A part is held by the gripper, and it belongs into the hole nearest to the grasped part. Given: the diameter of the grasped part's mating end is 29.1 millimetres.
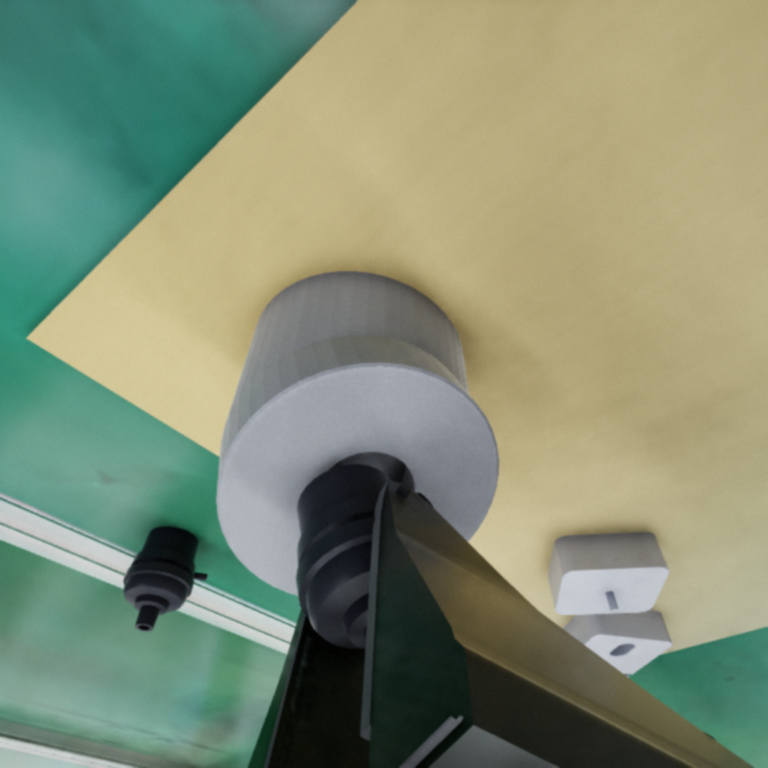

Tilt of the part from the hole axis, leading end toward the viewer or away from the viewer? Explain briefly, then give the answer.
Leading end at (346, 502)
20 mm back along its center line: (362, 556)
If it were straight, that would be at (358, 550)
The difference has a component of 7.6 px away from the viewer
At about 2.91 px/mm, that's 7.6 / 2.91 = 2.6 mm
Its tail end leans asin(2.6 / 20) = 7° that way, so its leading end points toward the viewer
Answer: Toward
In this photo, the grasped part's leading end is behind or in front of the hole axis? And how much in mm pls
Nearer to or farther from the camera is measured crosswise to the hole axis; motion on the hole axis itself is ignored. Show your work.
Leading end at (346, 502), hole at (365, 495)
Gap along the axis ≈ 3.5 mm
Pushed straight in, it lands at (344, 495)
Its miss has a component of 6.3 px toward the viewer
Scale that way ≈ 2.7 px/mm
Offset = 6.3 / 2.7 = 2.3 mm
Answer: In front, 2.3 mm
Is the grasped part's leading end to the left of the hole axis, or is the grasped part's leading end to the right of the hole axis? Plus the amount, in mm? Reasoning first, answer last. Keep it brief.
Leading end at (346, 502), hole at (365, 495)
Gap along the axis ≈ 3.5 mm
Pushed straight in, it lands at (344, 495)
Its miss has a component of 20.5 px to the left
Scale that way ≈ 3.4 px/mm
Offset = 20.5 / 3.4 = 6.0 mm
Answer: Left, 6.0 mm
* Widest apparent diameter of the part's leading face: 99 px
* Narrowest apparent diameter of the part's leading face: 70 px
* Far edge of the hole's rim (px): (376, 532)
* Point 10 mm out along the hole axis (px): (372, 516)
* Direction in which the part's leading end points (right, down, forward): [-0.27, -0.52, 0.81]
